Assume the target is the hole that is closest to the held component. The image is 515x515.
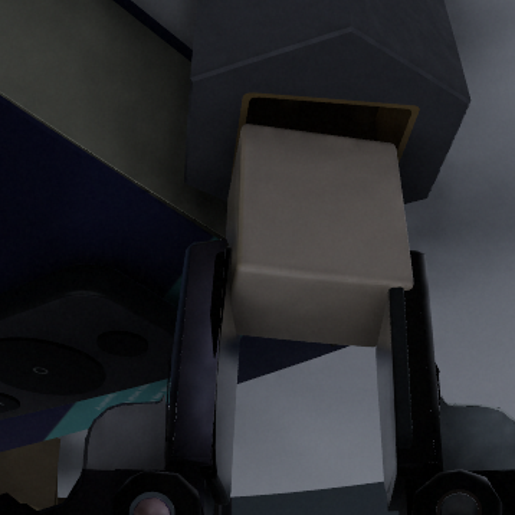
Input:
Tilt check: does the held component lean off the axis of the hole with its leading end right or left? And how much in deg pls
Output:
3° right

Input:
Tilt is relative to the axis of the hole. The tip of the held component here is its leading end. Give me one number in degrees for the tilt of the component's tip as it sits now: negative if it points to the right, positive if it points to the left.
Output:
-3°

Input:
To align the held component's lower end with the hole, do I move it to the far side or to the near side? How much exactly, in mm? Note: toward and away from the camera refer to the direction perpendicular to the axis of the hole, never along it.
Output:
2 mm to the near side

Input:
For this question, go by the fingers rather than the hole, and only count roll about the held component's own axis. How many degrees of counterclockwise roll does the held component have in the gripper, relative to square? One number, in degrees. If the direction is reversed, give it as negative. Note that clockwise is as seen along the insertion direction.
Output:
-12

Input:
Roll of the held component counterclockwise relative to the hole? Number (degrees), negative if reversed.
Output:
-2

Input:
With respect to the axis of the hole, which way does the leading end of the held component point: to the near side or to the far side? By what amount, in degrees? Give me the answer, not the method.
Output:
1° to the far side
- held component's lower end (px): x=308, y=170
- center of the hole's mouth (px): x=321, y=146
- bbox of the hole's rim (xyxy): [237, 96, 413, 188]
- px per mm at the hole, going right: 5.5
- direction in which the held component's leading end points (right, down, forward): [0.02, -0.73, 0.68]
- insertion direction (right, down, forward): [-0.03, -0.74, 0.67]
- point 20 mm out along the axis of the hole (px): x=327, y=237
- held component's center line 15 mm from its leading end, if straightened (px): x=312, y=240
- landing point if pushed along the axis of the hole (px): x=307, y=152
